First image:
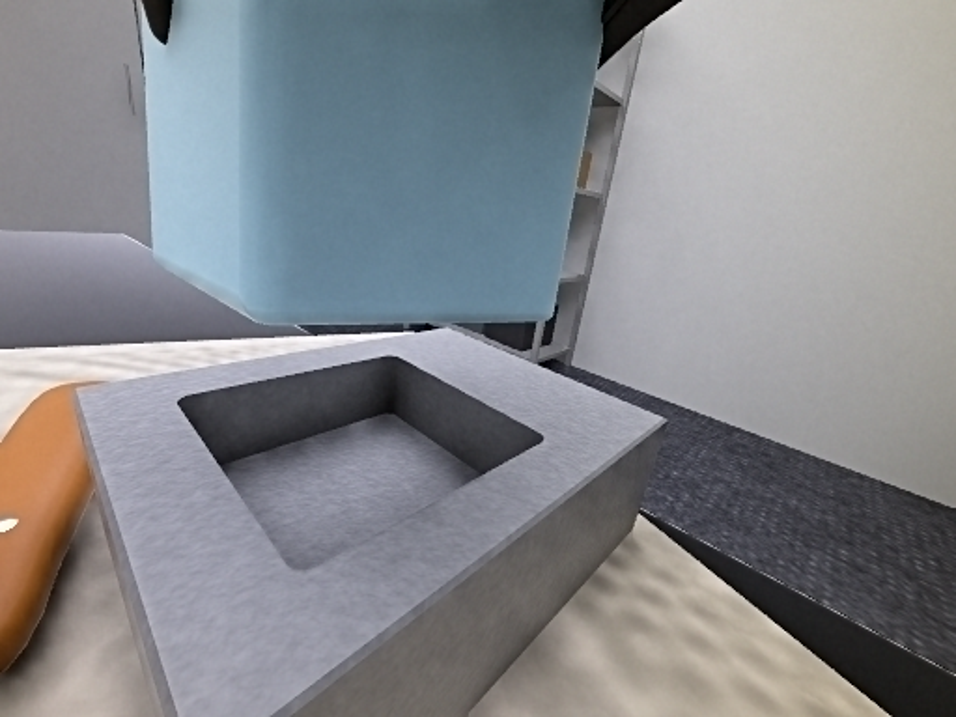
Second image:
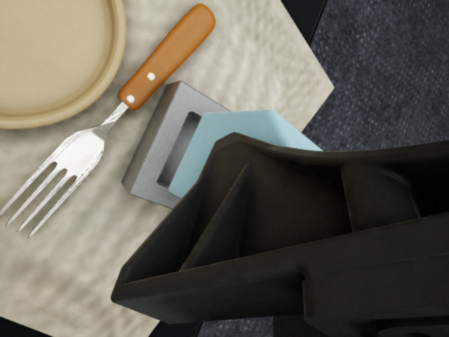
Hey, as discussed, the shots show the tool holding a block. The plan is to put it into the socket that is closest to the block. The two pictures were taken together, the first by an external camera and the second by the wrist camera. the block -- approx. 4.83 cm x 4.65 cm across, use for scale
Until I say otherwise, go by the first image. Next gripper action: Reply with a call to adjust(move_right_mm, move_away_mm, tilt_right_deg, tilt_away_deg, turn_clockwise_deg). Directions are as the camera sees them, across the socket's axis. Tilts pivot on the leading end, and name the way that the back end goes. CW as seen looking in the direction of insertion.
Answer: adjust(2.2, 2.4, -2, -7, -2)
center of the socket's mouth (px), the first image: (365, 418)
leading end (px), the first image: (355, 295)
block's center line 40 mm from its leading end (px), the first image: (374, 12)
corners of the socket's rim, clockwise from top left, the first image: (173, 398), (393, 354), (549, 438), (295, 578)
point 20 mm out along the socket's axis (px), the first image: (368, 317)
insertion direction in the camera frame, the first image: [-0.12, 0.93, 0.35]
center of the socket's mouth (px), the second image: (205, 161)
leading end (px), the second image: (216, 167)
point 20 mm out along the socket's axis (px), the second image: (218, 166)
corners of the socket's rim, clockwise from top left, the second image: (189, 109), (248, 142), (218, 208), (155, 183)
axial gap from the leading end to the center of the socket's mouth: 24 mm
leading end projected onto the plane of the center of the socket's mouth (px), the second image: (200, 161)
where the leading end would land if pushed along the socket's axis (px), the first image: (352, 425)
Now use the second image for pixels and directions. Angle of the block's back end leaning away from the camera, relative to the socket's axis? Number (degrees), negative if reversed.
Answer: 6
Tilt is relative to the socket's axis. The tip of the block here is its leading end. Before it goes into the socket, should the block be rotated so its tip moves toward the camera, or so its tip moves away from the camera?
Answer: It should be rotated so its tip moves away from the camera.
